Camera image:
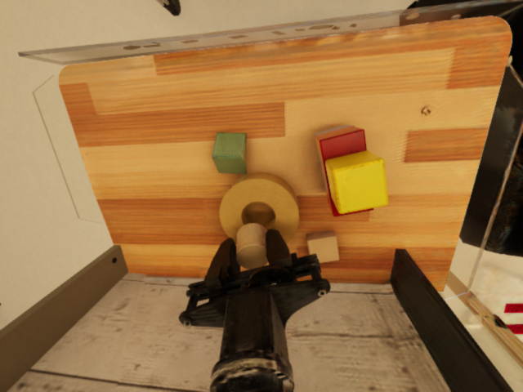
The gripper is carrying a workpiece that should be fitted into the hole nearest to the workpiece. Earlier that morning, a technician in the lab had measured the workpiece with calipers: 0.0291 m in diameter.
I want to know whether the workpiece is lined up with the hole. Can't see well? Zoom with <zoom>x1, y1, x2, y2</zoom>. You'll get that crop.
<zoom>210, 180, 310, 280</zoom>
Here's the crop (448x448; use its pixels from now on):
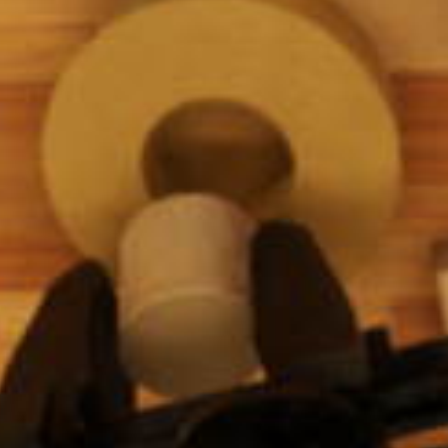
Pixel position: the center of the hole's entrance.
[217, 169]
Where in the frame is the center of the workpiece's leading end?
[191, 245]
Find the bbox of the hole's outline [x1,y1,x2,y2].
[140, 97, 295, 237]
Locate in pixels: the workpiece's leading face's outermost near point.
[209, 193]
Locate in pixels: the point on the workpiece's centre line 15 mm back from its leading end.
[192, 295]
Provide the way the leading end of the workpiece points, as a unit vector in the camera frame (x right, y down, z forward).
[-0.06, -0.52, 0.85]
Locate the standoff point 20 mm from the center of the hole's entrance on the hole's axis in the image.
[203, 213]
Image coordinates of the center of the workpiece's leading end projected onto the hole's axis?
[211, 186]
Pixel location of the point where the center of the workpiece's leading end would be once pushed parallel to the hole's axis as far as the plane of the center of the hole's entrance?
[197, 226]
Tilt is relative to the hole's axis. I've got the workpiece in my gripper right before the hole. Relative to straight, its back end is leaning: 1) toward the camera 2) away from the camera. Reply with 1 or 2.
2
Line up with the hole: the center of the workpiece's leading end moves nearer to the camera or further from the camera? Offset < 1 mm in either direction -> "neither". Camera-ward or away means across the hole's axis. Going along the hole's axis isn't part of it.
nearer
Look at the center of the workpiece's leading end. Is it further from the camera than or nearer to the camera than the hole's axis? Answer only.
further
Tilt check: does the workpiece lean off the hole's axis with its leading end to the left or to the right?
left
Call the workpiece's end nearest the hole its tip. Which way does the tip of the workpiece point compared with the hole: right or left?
Left
